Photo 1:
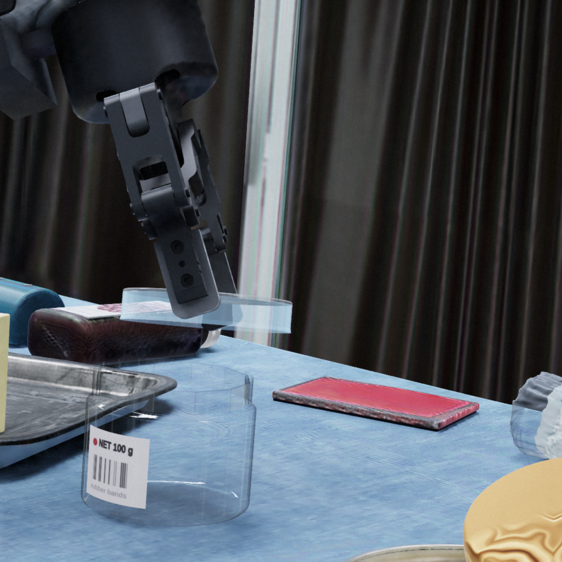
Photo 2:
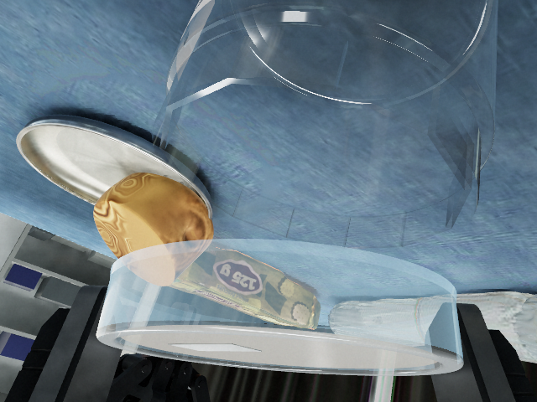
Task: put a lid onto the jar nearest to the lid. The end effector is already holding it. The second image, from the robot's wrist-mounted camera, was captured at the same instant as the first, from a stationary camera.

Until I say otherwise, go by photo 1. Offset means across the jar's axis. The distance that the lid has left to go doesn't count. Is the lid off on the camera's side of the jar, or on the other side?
the camera's side

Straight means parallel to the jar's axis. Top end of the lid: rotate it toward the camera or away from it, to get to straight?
Toward

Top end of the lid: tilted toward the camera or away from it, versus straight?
Away

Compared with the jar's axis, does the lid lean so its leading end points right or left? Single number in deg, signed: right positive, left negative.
-1

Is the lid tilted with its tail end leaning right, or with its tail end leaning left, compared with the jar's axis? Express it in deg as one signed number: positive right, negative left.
1
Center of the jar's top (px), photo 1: (174, 374)
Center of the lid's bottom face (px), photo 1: (205, 326)
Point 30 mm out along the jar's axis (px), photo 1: (177, 314)
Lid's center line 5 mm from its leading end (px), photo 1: (206, 316)
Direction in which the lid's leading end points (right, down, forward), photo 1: [-0.08, 1.00, -0.06]
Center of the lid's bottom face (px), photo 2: (279, 297)
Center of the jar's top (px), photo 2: (302, 188)
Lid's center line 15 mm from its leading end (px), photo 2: (275, 359)
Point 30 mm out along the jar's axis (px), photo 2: (272, 303)
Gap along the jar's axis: 25.3 mm
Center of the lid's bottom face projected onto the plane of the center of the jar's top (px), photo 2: (301, 211)
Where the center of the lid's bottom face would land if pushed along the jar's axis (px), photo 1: (202, 377)

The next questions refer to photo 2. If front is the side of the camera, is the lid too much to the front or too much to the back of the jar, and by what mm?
Too much to the back, 13.8 mm.

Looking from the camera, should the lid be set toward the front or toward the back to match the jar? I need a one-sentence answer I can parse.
It should be set toward the front.
